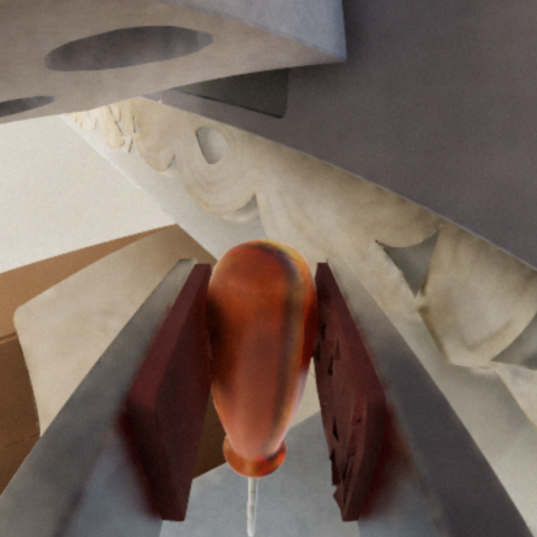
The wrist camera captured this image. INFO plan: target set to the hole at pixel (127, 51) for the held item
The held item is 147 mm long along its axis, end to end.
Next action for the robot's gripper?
Swing the held item's tail end 4.0° to the right and 14.5° toward the viewer, pivoting on its leading end. Shift the held item 16.9 mm to the left. Then slide it straight in.
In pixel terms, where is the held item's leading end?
(264, 251)
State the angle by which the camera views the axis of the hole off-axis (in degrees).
76.9°
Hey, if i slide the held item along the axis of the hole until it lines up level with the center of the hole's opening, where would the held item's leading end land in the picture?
(248, 39)
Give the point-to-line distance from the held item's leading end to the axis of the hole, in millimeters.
16.9 mm
